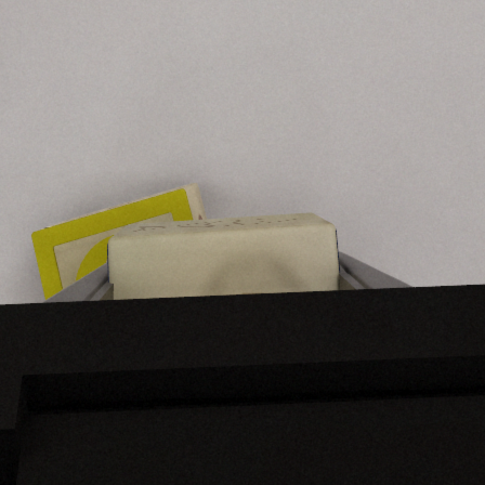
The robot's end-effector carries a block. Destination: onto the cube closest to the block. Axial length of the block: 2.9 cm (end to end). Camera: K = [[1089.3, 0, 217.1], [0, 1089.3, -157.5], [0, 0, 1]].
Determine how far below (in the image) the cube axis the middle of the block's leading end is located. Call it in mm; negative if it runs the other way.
-0.6
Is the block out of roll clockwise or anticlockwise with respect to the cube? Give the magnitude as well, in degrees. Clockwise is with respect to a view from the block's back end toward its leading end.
Clockwise, 12°
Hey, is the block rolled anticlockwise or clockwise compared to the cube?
Clockwise
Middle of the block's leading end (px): (226, 321)
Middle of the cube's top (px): (127, 293)
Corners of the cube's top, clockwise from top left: (29, 232), (184, 186), (228, 356), (67, 403)
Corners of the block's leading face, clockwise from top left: (124, 224), (315, 212), (333, 423), (132, 437)
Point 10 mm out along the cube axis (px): (118, 301)
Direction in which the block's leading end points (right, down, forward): [0.00, 0.28, 0.96]
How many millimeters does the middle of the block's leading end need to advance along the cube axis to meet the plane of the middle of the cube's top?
Hard to tell from nearly end-on: about 26 to 48 mm. A look from the side would settle it.
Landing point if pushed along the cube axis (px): (237, 290)
